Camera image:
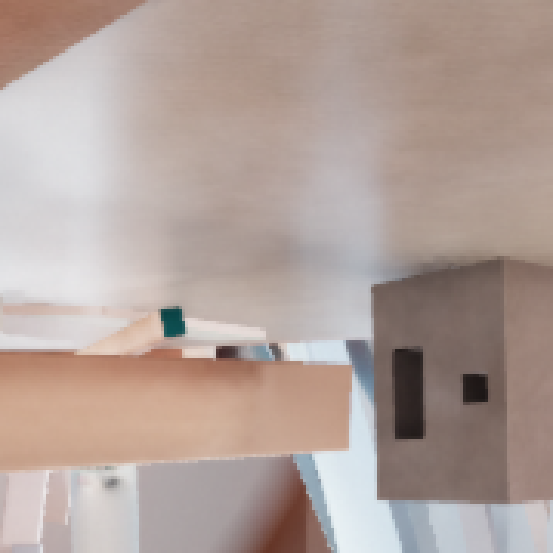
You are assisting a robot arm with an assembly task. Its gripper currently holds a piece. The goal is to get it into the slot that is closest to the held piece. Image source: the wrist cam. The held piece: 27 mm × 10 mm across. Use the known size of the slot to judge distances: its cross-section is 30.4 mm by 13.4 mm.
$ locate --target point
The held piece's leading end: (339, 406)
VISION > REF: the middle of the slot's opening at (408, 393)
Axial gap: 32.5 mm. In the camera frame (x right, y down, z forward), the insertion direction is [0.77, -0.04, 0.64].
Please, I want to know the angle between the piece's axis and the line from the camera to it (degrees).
42°
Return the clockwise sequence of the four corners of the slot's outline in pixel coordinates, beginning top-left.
(392, 350), (422, 345), (425, 438), (395, 439)
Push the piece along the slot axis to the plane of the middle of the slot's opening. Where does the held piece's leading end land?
(409, 407)
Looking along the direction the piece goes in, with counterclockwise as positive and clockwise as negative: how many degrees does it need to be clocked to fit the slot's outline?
7°
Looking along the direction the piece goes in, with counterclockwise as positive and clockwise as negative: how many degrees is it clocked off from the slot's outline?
-7°
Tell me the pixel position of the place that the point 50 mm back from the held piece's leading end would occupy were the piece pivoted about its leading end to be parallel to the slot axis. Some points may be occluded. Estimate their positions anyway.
(208, 405)
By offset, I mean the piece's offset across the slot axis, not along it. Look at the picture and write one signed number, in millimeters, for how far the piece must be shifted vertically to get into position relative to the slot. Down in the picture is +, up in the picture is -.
-5 mm
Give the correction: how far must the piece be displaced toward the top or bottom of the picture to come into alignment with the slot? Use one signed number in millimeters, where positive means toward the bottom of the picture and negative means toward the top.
-5 mm
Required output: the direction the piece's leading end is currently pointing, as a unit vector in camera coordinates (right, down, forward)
[0.71, -0.07, 0.70]
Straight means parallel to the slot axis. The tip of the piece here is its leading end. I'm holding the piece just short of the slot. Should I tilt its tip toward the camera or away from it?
Toward the camera.
